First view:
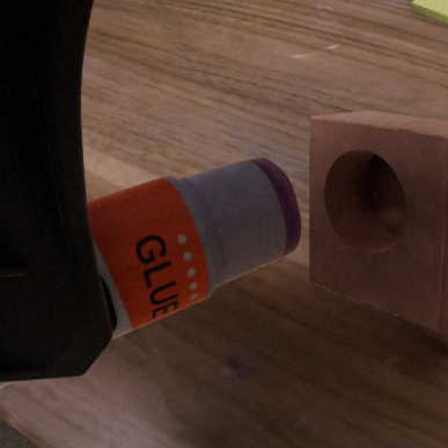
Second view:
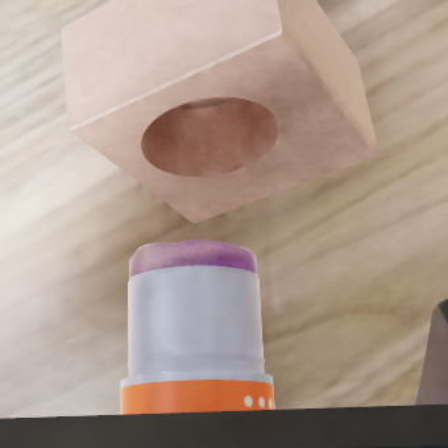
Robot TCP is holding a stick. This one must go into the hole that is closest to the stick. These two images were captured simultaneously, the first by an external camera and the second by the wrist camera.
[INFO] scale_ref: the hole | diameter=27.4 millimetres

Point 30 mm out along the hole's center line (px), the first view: (275, 227)
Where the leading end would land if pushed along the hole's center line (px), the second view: (178, 141)
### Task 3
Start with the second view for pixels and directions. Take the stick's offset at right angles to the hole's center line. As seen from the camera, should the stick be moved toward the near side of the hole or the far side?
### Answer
far
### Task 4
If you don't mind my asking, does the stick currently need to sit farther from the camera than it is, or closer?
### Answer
farther
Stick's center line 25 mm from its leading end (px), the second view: (195, 385)
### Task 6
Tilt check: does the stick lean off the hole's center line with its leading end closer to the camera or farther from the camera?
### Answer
Closer
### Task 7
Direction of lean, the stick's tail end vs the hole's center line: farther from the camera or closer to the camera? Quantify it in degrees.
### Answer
Farther, 12°
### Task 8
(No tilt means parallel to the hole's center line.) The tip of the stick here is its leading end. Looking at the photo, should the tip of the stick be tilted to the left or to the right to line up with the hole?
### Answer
To the left.
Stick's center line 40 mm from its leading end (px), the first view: (117, 262)
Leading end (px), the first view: (278, 203)
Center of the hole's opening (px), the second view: (209, 139)
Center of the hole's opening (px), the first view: (362, 202)
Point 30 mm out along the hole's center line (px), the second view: (229, 275)
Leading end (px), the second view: (191, 251)
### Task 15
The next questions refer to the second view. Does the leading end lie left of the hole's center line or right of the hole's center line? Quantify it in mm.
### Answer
Left, 6.3 mm
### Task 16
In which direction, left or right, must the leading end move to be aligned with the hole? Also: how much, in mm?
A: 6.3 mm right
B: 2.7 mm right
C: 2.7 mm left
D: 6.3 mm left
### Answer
A
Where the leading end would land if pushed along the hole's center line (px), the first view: (347, 185)
